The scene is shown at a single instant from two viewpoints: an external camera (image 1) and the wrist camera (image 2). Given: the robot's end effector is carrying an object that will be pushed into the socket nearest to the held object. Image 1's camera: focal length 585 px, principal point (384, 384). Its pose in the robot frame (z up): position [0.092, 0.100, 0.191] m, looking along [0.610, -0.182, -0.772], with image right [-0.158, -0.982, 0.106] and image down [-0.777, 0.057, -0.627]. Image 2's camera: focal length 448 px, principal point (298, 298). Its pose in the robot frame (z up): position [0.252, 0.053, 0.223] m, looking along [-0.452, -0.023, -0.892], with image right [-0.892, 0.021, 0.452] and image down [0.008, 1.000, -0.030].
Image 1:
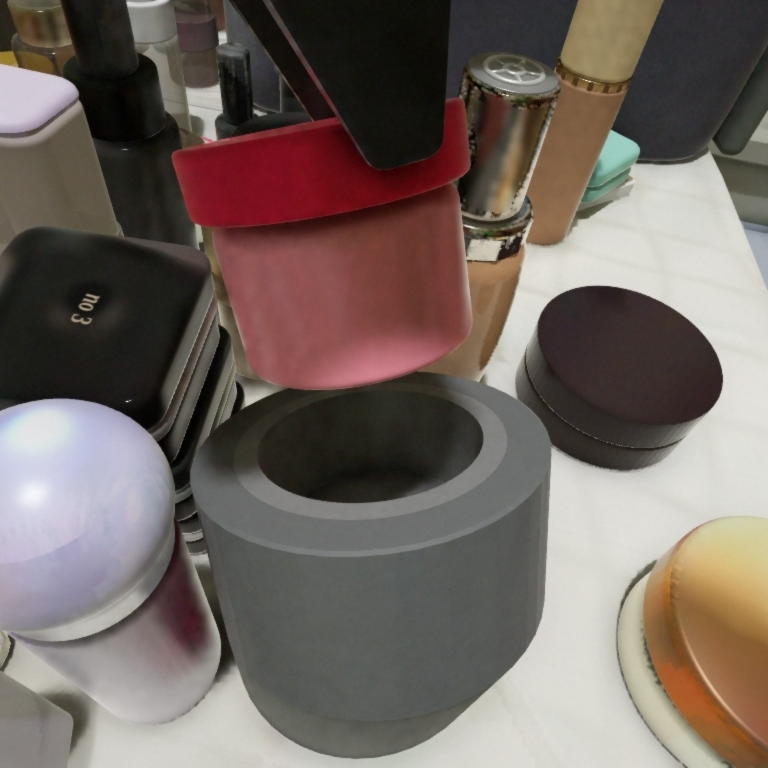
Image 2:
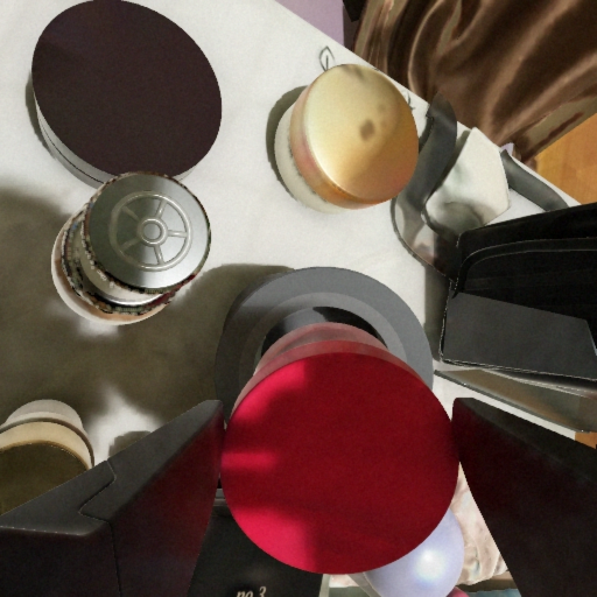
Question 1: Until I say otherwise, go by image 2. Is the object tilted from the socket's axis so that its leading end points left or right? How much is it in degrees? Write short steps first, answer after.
Leading end at (327, 395)
30 mm back along its center line: (334, 440)
If it were straight, that would be at (331, 429)
The difference has a component of 3.4 px right
At about 3.93 px/mm, that's 3.4 / 3.93 = 0.9 mm
Its back end leans asin(0.9 / 30) = 2° that way, so its leading end points left
Answer: 2 deg left
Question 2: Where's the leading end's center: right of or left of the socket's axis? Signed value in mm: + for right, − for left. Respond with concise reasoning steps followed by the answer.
Leading end at (327, 395), socket at (323, 376)
Gap along the axis ≈ 24.8 mm
Pushed straight in, it lands at (324, 376)
Its miss has a component of 1.8 px right
Scale that way ≈ 2.66 px/mm
Offset = 1.8 / 2.66 = 0.7 mm
Answer: 0.7
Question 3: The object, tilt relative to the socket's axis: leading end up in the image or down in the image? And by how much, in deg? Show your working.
Leading end at (327, 395)
30 mm back along its center line: (334, 440)
If it were straight, that would be at (331, 429)
The difference has a component of 11.3 px down in the image
At about 3.82 px/mm, that's 11.3 / 3.82 = 3.0 mm
Its back end leans asin(3.0 / 30) = 6° that way, so its leading end points up in the image
Answer: 6 deg up
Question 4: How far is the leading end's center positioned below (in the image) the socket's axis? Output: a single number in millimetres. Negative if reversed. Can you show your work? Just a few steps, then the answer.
Leading end at (327, 395), socket at (323, 376)
Gap along the axis ≈ 24.8 mm
Pushed straight in, it lands at (324, 376)
Its miss has a component of 0.2 px down in the image
Scale that way ≈ 2.61 px/mm
Offset = 0.2 / 2.61 = 0.1 mm
Answer: 0.1
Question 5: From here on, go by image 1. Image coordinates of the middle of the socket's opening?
(370, 436)
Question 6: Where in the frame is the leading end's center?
(360, 339)
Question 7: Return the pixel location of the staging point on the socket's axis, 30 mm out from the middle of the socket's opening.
(358, 315)
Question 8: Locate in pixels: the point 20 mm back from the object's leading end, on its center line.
(342, 249)
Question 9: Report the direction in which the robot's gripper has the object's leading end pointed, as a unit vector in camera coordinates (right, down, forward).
[0.17, 0.88, 0.44]
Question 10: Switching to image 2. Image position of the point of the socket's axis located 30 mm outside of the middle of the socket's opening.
(325, 400)
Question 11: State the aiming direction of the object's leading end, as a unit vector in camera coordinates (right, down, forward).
[0.00, -0.17, 0.99]
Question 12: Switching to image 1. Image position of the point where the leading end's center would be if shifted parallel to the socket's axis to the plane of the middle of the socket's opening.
(370, 438)
